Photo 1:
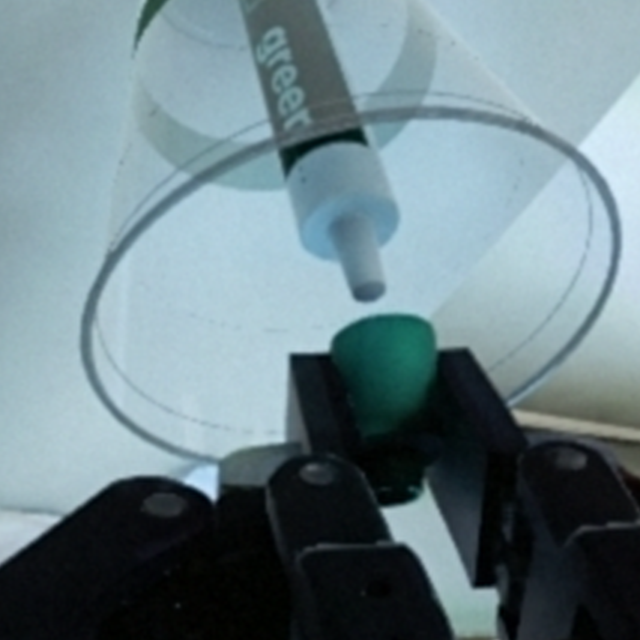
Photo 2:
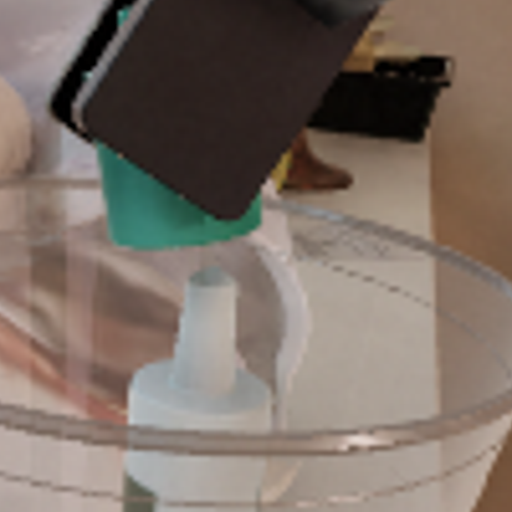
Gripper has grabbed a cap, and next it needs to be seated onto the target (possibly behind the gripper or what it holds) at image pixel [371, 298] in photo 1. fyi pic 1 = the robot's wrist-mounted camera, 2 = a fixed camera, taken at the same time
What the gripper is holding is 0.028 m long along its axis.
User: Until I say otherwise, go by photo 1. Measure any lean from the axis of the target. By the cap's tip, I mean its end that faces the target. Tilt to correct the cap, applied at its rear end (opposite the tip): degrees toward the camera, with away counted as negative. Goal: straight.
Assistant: 7°
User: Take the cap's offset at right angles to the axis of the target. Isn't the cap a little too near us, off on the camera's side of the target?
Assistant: No
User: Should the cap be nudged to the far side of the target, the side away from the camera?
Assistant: No
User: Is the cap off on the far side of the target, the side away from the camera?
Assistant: Yes
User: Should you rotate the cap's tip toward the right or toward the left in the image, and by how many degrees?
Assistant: Toward the left, 12°
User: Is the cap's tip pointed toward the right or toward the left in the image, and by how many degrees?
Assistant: Toward the right, 12°
